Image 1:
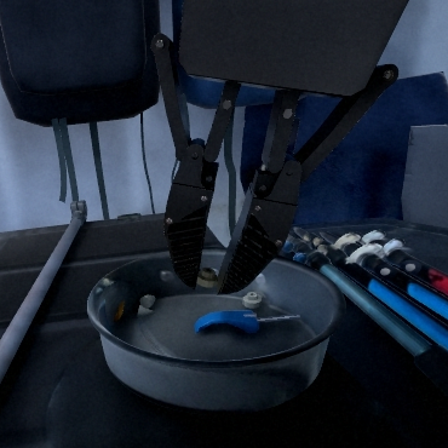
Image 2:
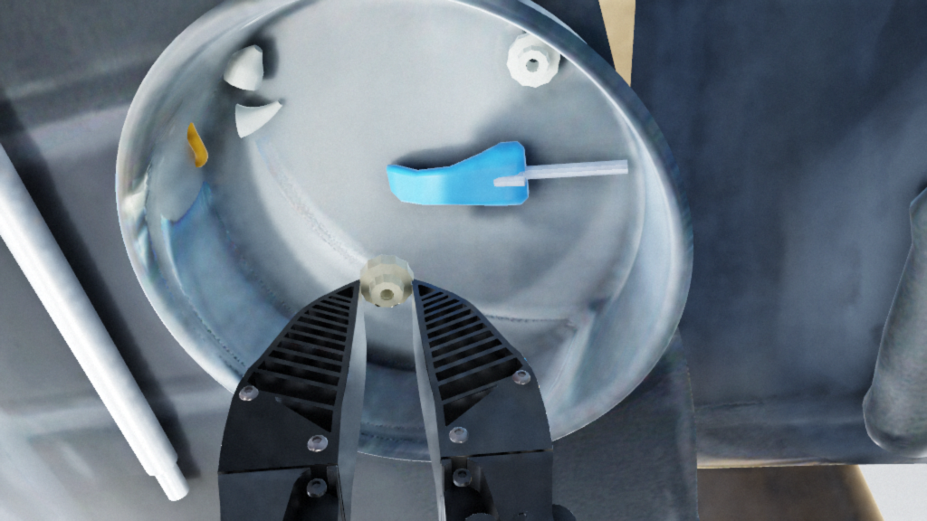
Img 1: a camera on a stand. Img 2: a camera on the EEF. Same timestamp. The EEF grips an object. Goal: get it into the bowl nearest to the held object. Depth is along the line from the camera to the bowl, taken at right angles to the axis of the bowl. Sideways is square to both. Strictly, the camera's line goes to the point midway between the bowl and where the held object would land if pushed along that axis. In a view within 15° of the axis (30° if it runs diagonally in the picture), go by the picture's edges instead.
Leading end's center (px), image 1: (205, 282)
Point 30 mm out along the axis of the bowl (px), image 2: (368, 336)
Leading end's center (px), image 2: (386, 275)
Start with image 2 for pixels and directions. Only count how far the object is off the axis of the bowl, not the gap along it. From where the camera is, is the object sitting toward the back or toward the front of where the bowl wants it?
front
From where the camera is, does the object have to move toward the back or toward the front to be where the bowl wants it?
back
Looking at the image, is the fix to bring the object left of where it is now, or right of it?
The fix is to bring it right.
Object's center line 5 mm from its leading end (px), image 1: (207, 275)
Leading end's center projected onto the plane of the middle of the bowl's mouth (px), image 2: (390, 264)
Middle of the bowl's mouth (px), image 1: (206, 289)
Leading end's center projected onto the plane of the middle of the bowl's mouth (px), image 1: (205, 289)
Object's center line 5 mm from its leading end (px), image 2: (386, 285)
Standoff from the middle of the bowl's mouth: 5.1 mm
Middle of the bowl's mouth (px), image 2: (393, 268)
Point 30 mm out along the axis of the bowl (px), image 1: (207, 247)
